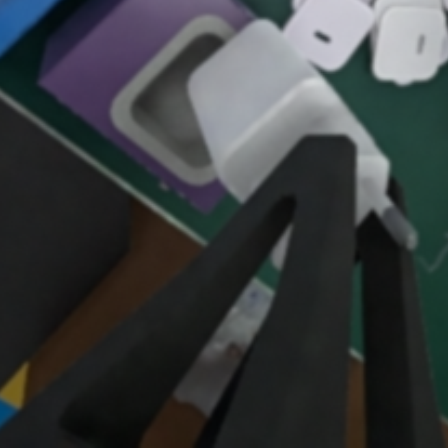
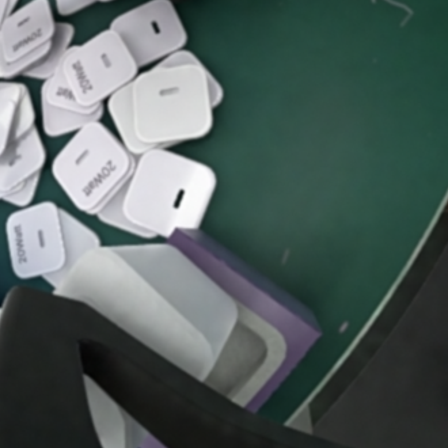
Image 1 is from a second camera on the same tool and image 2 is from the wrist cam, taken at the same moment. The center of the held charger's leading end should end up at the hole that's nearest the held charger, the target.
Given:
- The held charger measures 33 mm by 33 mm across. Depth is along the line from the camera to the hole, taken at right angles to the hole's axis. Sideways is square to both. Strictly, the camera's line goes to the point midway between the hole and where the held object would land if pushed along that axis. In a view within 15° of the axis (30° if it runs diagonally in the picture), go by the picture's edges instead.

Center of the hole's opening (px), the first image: (204, 101)
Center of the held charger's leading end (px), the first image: (253, 82)
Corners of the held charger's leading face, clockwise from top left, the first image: (178, 82), (263, 10), (320, 82), (242, 152)
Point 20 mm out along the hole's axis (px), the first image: (217, 135)
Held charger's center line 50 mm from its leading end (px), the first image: (312, 178)
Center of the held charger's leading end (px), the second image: (168, 313)
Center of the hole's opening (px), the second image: (195, 357)
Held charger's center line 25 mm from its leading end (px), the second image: (138, 333)
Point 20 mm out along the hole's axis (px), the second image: (178, 380)
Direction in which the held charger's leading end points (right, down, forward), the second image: [0.29, 0.02, 0.96]
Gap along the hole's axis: 0.20 cm
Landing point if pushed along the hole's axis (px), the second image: (170, 312)
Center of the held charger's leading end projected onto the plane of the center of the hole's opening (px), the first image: (251, 79)
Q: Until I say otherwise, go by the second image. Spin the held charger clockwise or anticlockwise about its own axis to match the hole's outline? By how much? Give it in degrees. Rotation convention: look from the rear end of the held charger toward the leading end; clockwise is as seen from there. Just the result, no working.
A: Anticlockwise, 6°
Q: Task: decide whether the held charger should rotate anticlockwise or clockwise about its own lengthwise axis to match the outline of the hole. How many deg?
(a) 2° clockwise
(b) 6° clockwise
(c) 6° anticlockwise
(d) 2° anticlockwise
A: c
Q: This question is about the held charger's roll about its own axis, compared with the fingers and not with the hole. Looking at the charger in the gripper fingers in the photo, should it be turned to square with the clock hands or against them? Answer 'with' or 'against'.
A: against
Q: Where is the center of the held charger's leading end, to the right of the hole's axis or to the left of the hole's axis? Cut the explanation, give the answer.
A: Left
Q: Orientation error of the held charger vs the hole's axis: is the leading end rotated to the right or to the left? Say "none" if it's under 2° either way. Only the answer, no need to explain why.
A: none
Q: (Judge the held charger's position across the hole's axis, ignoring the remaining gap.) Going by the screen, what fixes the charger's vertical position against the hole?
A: Bring it lower
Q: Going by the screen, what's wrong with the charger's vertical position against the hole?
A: It's high
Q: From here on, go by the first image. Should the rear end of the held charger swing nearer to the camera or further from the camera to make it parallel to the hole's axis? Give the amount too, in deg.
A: 0°
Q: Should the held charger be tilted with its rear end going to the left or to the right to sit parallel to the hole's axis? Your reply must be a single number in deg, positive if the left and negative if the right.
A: 0
